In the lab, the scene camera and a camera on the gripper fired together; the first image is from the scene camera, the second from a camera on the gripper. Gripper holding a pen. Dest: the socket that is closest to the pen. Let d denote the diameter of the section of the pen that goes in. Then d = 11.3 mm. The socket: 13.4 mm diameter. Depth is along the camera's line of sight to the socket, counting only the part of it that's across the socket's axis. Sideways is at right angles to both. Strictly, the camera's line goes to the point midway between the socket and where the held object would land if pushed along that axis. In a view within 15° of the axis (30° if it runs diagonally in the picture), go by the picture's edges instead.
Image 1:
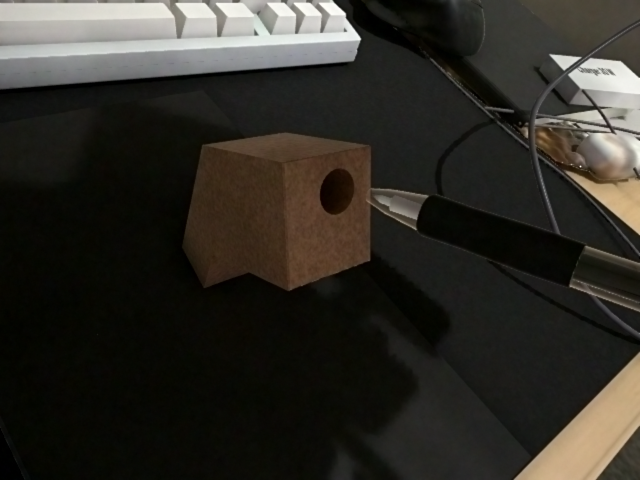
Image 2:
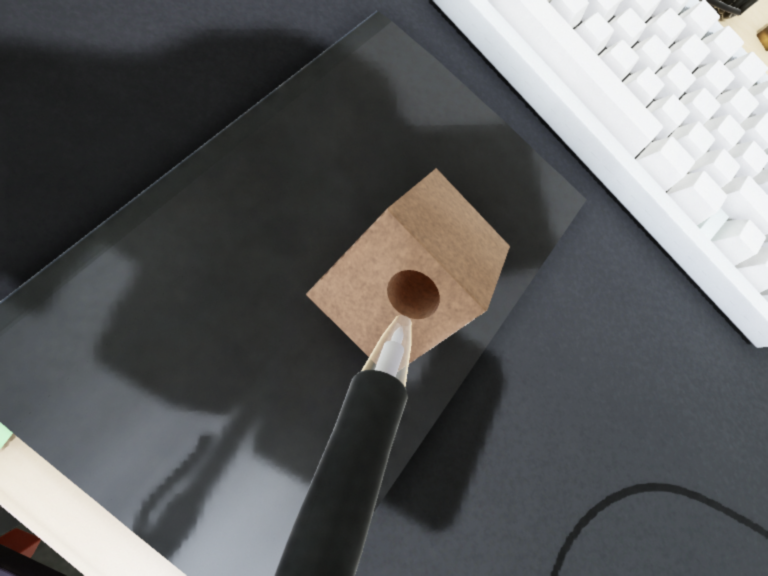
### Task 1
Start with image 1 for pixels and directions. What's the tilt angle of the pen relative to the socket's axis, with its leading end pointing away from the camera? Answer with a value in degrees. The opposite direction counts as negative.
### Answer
-17
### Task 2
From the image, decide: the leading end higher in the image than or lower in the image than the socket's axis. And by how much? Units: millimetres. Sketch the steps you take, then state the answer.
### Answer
Leading end at (369, 194), socket at (337, 191)
Gap along the axis ≈ 11.3 mm
Pushed straight in, it lands at (340, 187)
Its miss has a component of 4.6 px up in the image
Scale that way ≈ 3.5 px/mm
Offset = 4.6 / 3.5 = 1.3 mm
Answer: higher, 1.3 mm
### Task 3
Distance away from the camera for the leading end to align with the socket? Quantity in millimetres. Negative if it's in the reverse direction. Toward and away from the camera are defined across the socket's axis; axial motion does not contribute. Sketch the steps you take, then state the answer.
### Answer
Image 1: leading end at (369, 194), socket at (337, 191)
Image 2: leading end at (403, 320), socket at (412, 295)
Let g be the gap along the axis, d the offset away from image 1's camera, and s the offset downward in image 1
s ≈ -1.3 mm
In image 1 it looks 8.6 mm out along the axis: 0.7 g + 0.71 d = 8.6
In image 2 it looks 1.4 mm across the axis (right is positive): 0.83 d - 0.56 s = 1.4
Solving: g = 11.5 mm, d = 0.8 mm
Answer: -0.8
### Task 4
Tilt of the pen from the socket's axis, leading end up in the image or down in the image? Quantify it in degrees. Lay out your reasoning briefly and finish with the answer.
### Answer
Leading end at (369, 194)
50 mm back along its center line: (555, 258)
If it were straight, that would be at (541, 236)
The difference has a component of 18.7 px down in the image
At about 4.56 px/mm, that's 18.7 / 4.56 = 4.1 mm
Its back end leans asin(4.1 / 50) = 5° that way, so its leading end points up in the image
Answer: up, 5°
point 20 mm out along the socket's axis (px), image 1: (389, 204)
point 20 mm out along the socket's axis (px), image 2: (382, 340)
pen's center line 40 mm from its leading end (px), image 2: (339, 506)
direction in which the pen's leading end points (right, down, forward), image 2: [0.29, -0.70, 0.66]
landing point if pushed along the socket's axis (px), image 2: (418, 296)
